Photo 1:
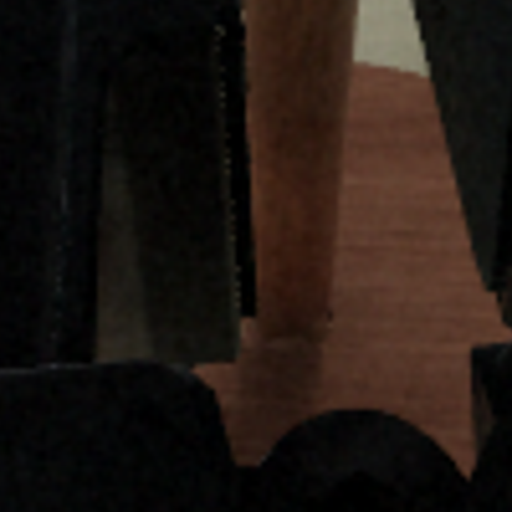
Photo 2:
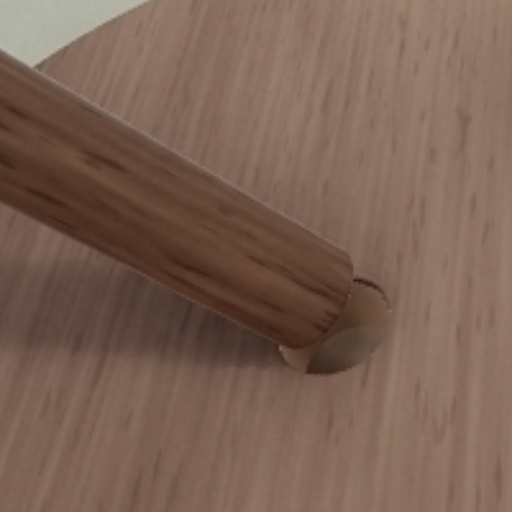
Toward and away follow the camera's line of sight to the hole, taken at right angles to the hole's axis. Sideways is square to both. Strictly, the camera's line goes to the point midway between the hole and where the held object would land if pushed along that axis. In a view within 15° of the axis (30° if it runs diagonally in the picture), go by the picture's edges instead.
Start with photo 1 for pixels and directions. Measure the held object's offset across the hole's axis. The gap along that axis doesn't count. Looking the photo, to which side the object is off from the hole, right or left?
Right
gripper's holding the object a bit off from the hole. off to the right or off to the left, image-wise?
to the right
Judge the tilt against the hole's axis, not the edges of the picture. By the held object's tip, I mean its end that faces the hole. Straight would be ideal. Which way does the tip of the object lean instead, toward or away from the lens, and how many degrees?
Away from the lens, 33.2°
